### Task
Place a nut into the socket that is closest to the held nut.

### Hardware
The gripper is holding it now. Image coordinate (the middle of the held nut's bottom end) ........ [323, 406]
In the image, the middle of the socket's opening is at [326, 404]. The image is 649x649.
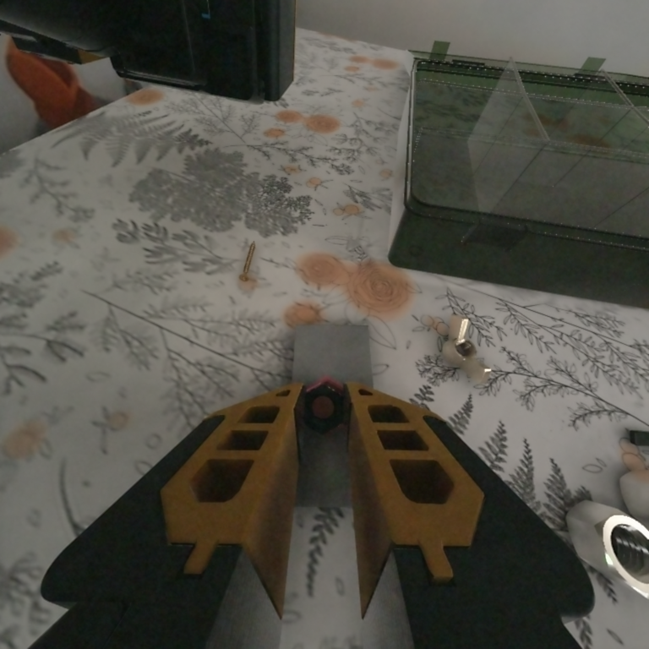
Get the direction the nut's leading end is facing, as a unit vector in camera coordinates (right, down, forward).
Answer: [0.01, 0.26, 0.96]
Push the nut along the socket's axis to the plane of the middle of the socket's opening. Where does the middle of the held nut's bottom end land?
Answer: [322, 407]
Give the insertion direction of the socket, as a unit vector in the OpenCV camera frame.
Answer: [-0.03, 0.42, 0.90]
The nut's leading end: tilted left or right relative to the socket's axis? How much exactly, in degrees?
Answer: Right, 2 degrees
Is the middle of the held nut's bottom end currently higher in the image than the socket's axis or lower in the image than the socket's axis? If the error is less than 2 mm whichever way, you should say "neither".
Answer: neither
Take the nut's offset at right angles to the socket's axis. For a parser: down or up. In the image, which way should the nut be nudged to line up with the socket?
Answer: up
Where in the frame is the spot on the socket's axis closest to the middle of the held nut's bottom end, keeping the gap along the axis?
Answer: [327, 403]
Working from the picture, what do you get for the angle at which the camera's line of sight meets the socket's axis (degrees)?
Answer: 5 degrees
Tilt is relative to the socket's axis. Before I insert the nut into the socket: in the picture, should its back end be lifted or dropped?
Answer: Lifted
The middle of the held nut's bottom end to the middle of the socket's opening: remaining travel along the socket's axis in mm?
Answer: Hard to tell when looking along the axis: about 0 to 7 mm. A side view would settle it.
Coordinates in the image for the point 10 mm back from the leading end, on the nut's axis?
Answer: [322, 409]
